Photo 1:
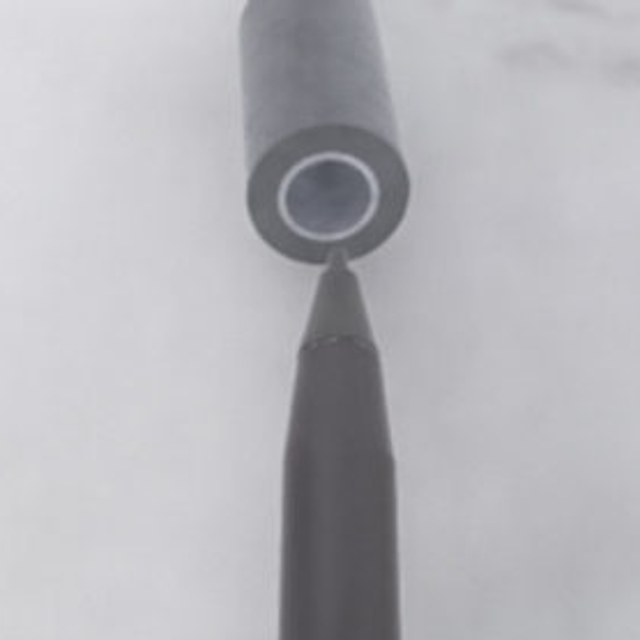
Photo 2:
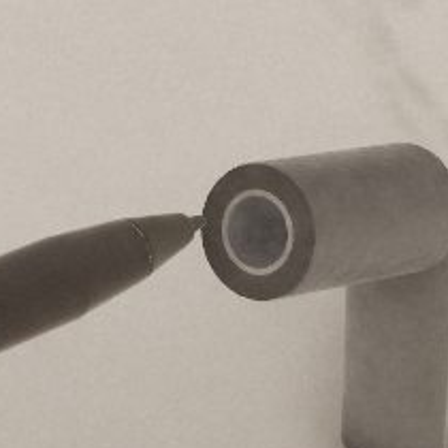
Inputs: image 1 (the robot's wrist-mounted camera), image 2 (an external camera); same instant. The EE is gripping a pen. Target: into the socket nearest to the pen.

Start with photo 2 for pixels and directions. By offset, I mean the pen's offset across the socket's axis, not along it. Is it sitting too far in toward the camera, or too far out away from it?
Too far in toward the camera
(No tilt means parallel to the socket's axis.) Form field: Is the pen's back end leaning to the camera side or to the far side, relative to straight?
The back end leans 12° to the far side.
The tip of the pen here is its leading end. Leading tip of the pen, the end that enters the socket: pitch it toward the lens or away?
Away
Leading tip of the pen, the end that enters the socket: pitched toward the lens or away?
Toward the lens
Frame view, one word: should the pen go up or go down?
down
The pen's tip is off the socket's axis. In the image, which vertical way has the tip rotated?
Up
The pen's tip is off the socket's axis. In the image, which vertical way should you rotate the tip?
Down
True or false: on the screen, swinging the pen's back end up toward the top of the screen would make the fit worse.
False
